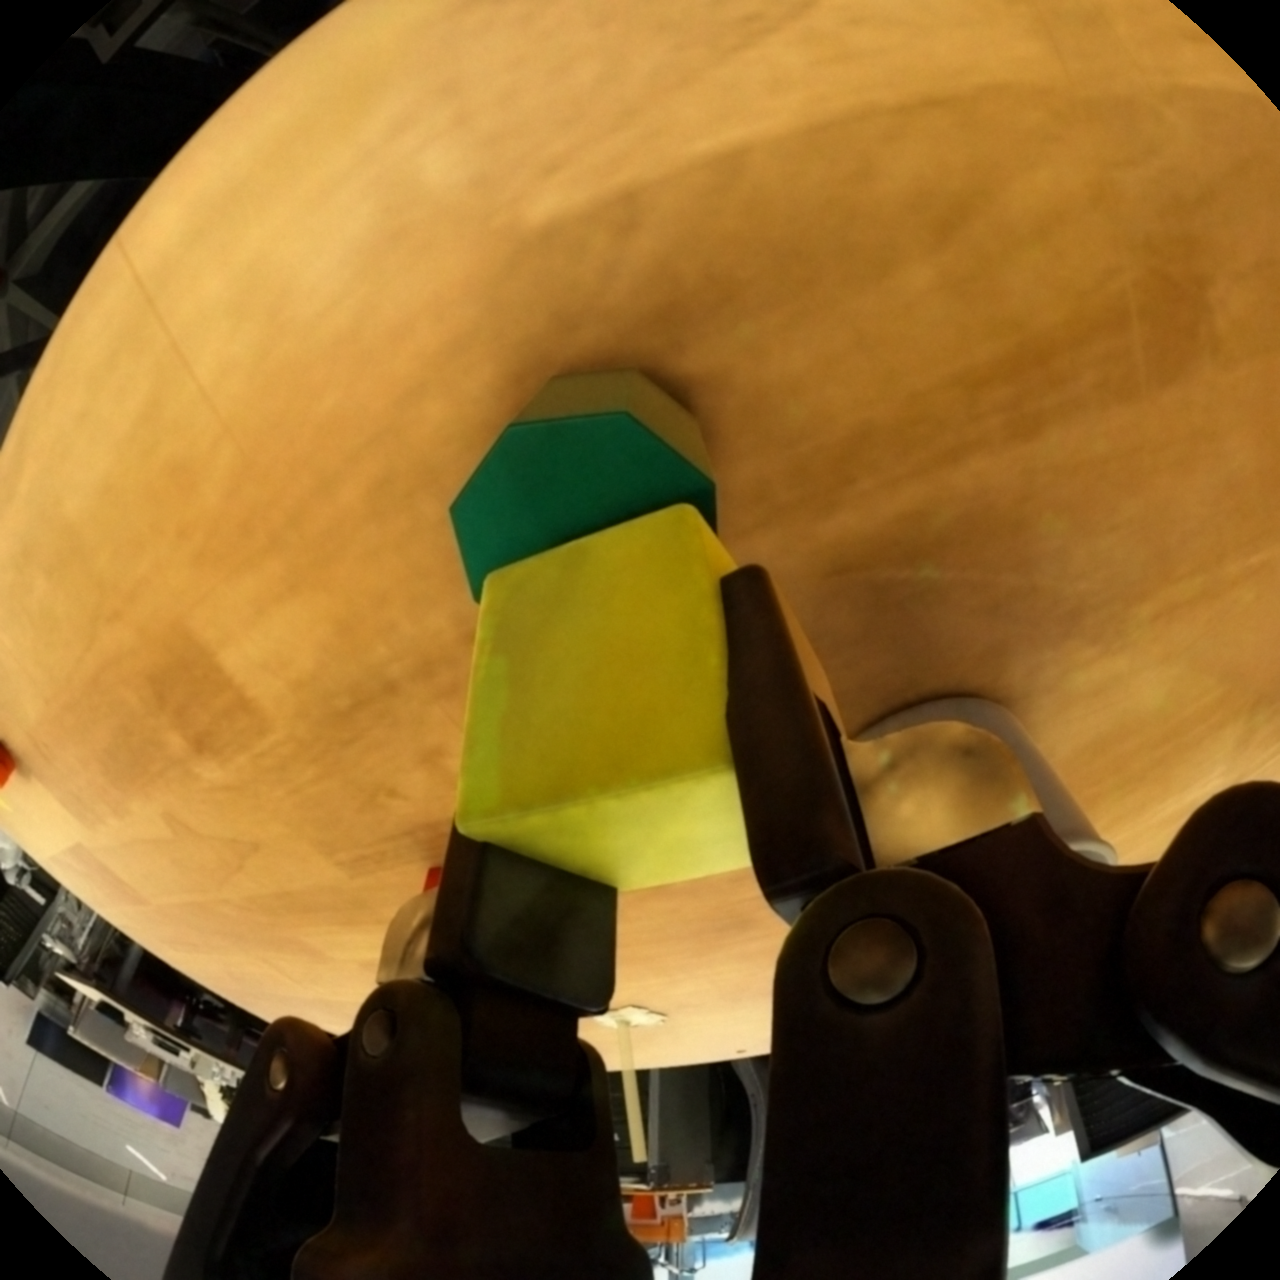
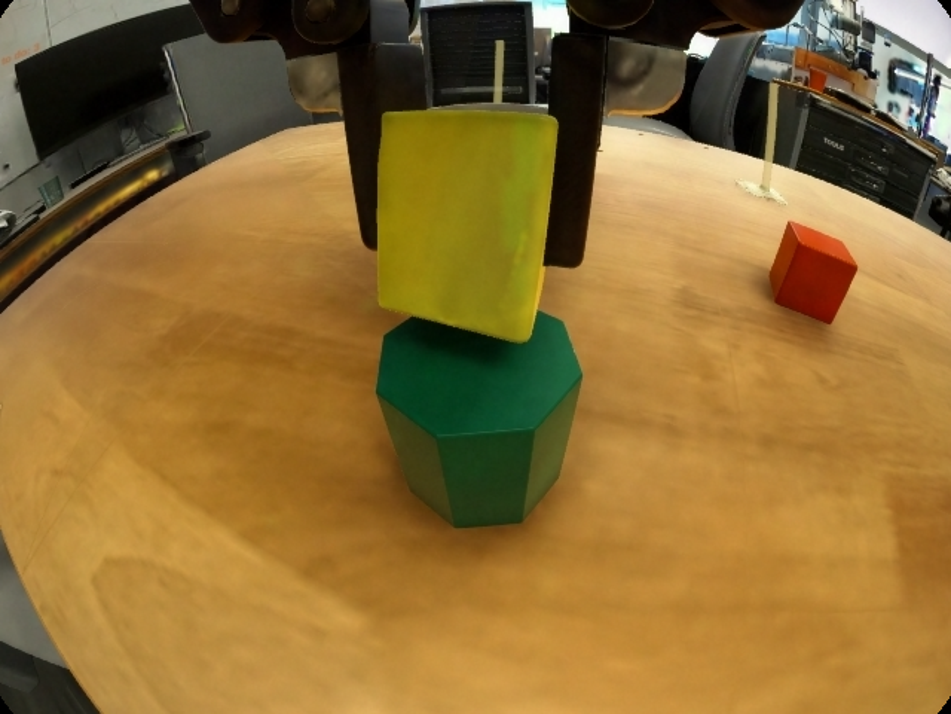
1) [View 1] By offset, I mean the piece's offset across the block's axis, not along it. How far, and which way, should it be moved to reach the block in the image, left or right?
8.5 mm left
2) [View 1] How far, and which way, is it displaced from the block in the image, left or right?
8.5 mm right
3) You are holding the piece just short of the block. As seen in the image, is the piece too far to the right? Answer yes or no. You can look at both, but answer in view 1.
Yes
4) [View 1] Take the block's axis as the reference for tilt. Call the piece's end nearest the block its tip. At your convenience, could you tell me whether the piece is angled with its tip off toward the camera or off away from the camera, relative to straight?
Toward
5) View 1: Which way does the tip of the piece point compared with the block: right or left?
Left
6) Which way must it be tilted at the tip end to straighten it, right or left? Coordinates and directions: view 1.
right
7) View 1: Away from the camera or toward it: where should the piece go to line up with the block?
Toward it
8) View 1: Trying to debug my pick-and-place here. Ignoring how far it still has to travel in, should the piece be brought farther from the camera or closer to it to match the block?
Closer
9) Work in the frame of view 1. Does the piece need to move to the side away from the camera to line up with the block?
No
